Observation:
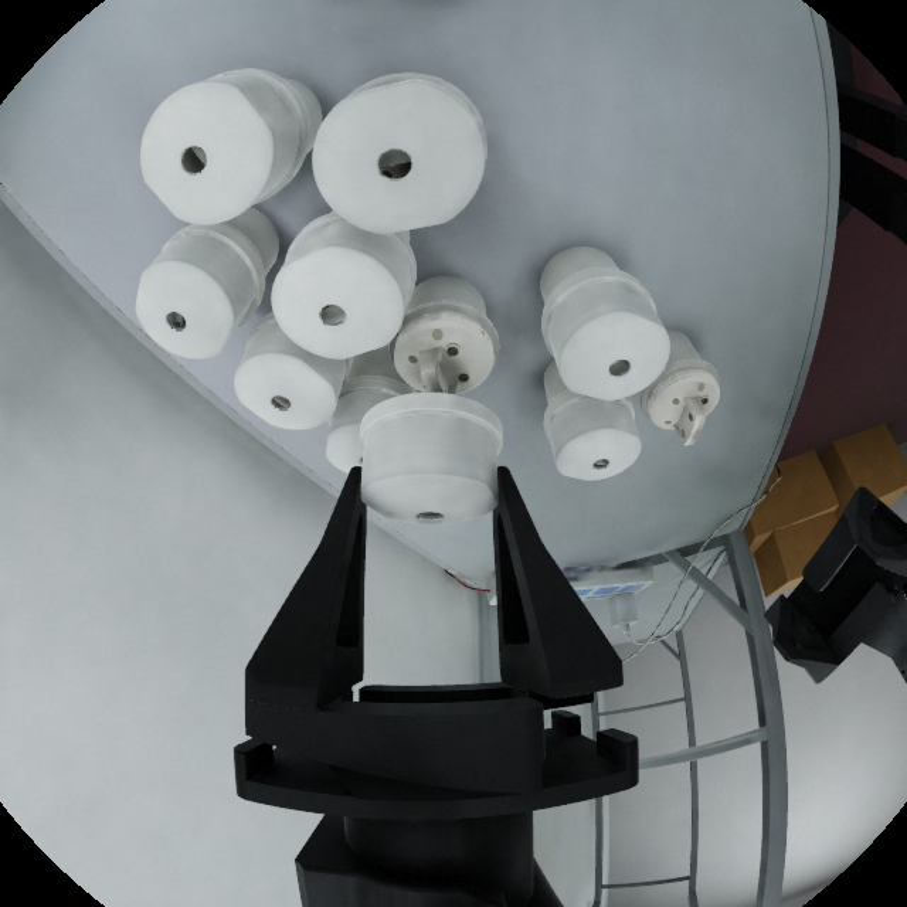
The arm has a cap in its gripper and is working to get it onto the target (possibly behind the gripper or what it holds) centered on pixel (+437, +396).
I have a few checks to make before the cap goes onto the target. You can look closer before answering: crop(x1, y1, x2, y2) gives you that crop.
crop(320, 320, 530, 530)
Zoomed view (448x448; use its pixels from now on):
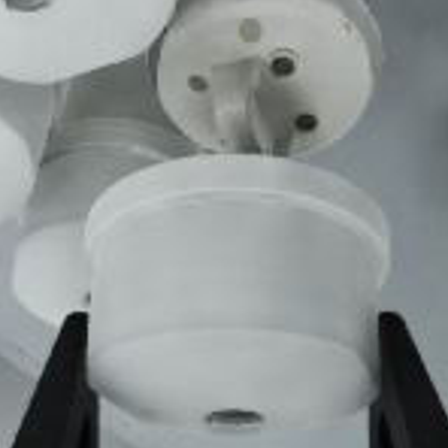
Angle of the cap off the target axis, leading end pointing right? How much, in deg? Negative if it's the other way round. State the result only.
-1
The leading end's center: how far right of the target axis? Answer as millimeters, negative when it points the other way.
-2.1
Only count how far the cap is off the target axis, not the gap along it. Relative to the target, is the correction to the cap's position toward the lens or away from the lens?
Away from the lens
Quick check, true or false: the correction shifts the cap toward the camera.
False
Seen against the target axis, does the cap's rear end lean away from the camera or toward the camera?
Away
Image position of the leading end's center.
(237, 240)
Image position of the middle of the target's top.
(251, 162)
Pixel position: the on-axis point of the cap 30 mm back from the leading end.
(234, 411)
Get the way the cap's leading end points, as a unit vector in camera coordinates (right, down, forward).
[-0.01, -0.89, 0.45]
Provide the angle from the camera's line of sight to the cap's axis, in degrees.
60°
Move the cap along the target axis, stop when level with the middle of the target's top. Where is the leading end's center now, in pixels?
(240, 153)
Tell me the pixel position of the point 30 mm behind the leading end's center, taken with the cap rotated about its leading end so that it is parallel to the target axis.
(232, 399)
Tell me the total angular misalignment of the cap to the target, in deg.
9°
